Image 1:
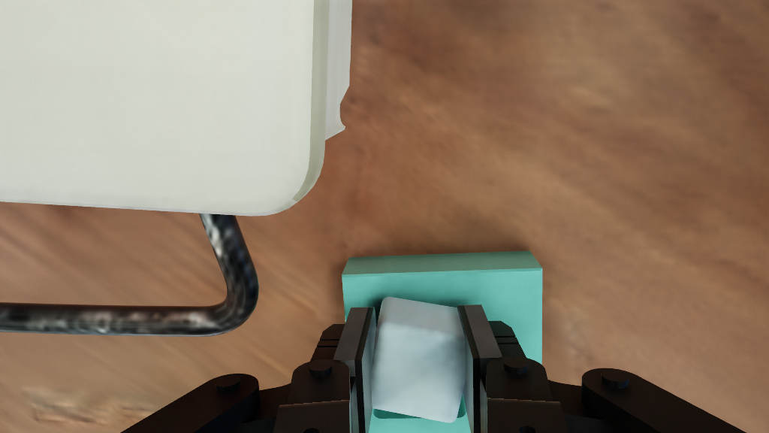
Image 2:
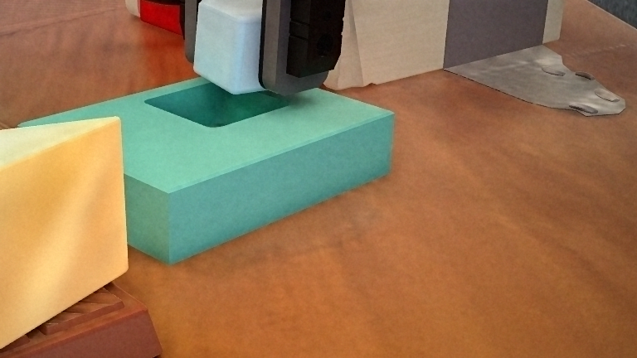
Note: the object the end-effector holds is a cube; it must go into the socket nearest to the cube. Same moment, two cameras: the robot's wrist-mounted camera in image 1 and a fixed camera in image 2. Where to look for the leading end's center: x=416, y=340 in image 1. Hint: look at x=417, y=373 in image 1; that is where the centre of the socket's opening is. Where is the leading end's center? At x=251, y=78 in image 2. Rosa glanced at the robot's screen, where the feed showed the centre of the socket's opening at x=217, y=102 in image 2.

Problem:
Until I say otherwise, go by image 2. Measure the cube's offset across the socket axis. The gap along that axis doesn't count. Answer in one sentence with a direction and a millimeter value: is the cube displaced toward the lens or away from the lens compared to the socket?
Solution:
It is displaced 9.2 mm away from the lens.
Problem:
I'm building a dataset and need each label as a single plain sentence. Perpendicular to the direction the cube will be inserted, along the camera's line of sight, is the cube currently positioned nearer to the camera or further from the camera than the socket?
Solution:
It is positioned further from the camera.
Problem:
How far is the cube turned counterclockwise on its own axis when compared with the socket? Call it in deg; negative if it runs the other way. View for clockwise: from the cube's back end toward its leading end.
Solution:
-14
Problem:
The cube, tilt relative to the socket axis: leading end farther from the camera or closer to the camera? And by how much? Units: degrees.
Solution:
0°
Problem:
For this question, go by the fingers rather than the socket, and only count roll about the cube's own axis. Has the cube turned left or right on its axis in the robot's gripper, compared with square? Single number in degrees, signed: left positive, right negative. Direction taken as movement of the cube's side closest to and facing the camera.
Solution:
14
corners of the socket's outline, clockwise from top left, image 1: x=366, y=327, x=465, y=324, x=467, y=417, x=372, y=419
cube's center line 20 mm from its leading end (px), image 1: x=416, y=372
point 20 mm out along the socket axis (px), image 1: x=418, y=409
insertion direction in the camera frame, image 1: [0.06, -0.21, 0.97]
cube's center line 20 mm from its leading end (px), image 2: x=253, y=10
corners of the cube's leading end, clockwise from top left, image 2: x=190, y=72, x=267, y=62, x=312, y=85, x=232, y=97
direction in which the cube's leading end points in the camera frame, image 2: [-0.06, 0.92, 0.38]
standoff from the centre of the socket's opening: 4.4 mm
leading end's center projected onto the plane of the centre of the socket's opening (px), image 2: x=250, y=93
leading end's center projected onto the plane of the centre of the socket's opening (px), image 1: x=416, y=333
